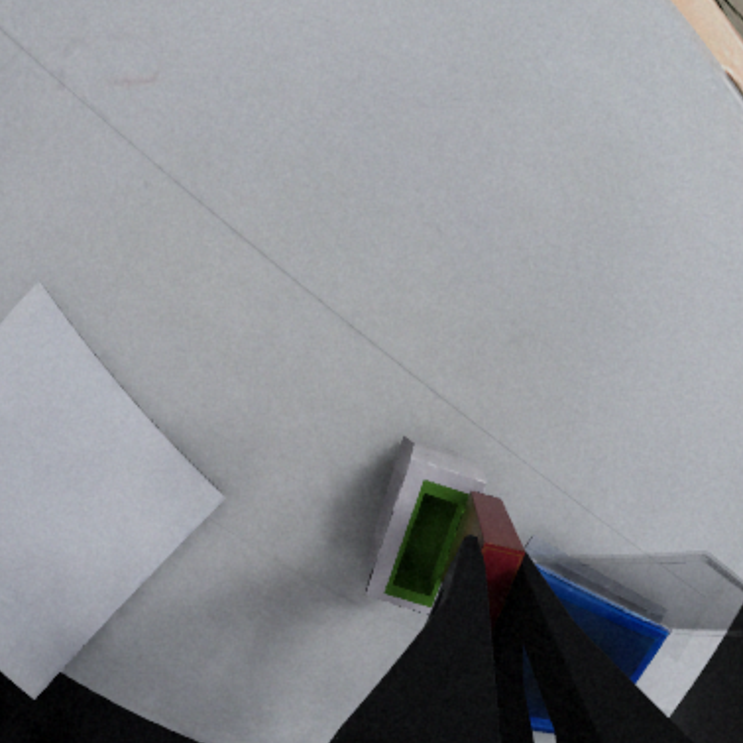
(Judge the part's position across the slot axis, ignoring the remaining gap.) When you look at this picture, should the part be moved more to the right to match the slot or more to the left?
left
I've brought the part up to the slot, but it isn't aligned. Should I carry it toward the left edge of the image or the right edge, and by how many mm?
The left edge, 14.1 mm
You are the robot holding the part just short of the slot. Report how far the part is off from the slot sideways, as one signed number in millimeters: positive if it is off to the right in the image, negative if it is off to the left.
+14.1 mm
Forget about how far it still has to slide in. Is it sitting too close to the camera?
Yes
